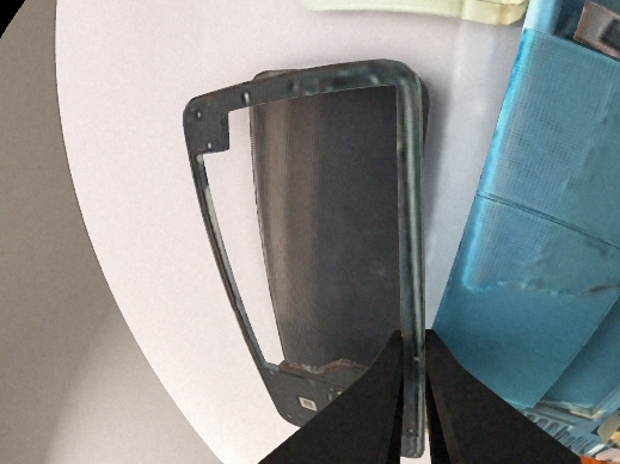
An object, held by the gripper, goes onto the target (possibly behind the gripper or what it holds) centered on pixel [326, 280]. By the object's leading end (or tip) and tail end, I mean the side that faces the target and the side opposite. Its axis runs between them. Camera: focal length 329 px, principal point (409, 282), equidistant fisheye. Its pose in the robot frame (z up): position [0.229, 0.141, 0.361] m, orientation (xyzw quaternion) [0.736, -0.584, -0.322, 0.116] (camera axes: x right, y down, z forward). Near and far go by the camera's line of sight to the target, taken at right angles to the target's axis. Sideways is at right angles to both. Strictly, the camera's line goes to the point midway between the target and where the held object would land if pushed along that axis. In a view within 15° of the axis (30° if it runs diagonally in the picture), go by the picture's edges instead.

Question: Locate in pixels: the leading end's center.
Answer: (314, 317)
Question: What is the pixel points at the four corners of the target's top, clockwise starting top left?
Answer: (244, 70), (442, 76), (392, 413), (285, 367)
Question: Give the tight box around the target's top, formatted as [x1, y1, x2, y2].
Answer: [244, 70, 442, 413]
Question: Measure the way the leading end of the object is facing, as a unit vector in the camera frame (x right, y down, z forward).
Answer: [0.28, -0.51, 0.81]
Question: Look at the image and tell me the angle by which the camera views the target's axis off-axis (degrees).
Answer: 48.6 degrees
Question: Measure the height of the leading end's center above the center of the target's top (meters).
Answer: 0.018 m
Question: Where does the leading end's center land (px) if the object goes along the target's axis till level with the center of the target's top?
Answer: (338, 290)
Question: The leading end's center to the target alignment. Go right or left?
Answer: left
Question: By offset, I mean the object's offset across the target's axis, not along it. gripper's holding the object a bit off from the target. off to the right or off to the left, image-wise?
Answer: to the right
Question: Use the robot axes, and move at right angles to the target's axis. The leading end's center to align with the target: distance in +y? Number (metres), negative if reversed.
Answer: 0.005
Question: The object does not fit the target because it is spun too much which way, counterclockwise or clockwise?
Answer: counterclockwise
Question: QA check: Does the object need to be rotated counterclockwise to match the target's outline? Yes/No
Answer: No
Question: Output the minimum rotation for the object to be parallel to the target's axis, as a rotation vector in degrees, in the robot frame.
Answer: [-3, -3, 0]
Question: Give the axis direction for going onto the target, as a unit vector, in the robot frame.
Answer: [0.00, 0.00, -1.00]
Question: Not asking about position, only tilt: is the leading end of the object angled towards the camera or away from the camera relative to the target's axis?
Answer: away
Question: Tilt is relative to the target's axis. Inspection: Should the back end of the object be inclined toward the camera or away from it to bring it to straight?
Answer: The back end should be inclined 4.5° away from the camera.
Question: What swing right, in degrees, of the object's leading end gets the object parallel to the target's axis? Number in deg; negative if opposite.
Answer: 0.7
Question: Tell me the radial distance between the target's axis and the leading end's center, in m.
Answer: 0.006 m
